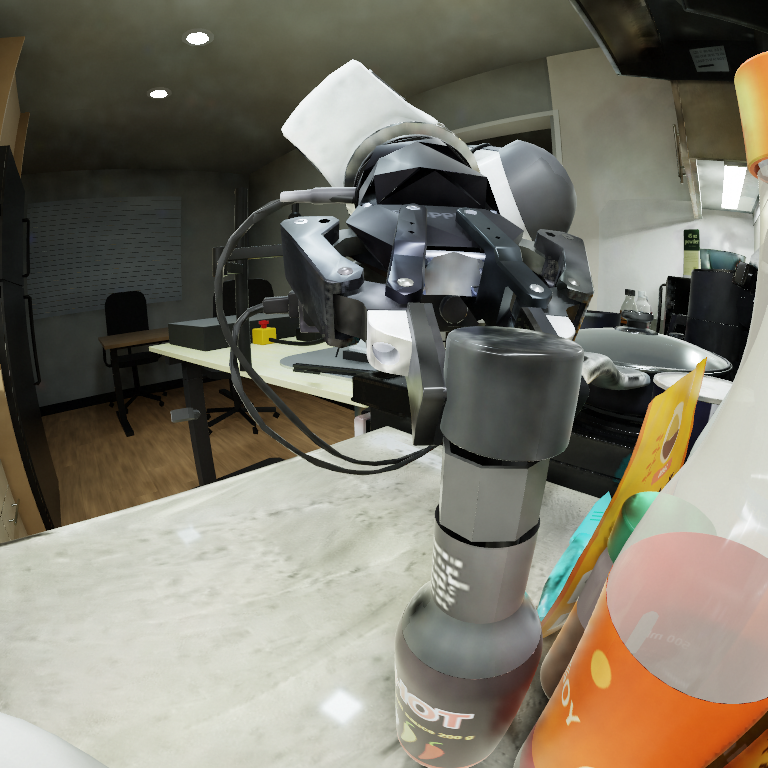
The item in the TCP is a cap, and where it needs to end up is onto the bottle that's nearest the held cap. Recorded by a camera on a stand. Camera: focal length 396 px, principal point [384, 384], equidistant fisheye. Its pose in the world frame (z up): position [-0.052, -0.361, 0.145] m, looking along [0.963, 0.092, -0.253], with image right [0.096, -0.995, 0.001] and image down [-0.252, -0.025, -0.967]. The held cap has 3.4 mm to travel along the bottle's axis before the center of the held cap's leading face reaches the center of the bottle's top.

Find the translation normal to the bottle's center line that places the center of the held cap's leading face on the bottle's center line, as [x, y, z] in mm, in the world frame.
[-1.1, 2.2, 0.0]

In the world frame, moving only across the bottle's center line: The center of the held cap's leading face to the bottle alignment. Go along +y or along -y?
+y

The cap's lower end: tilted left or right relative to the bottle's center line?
Left

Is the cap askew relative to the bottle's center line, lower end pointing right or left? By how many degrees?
Left, 3°

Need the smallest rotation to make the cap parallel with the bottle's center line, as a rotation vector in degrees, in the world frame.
[-2, 3, 0]

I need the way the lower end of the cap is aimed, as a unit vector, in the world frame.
[0.06, 0.03, -1.00]

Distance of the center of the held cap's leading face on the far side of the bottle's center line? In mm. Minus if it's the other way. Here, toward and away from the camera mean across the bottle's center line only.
2

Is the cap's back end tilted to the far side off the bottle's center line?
No

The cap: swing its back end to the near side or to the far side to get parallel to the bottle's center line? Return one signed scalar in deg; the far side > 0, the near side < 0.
3

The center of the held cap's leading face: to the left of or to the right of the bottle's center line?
Right

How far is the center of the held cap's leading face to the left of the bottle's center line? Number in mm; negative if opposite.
-2
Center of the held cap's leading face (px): [504, 431]
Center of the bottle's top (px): [495, 445]
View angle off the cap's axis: 66°
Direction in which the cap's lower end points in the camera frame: [-0.03, 0.95, 0.31]
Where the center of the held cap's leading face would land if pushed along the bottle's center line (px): [502, 443]
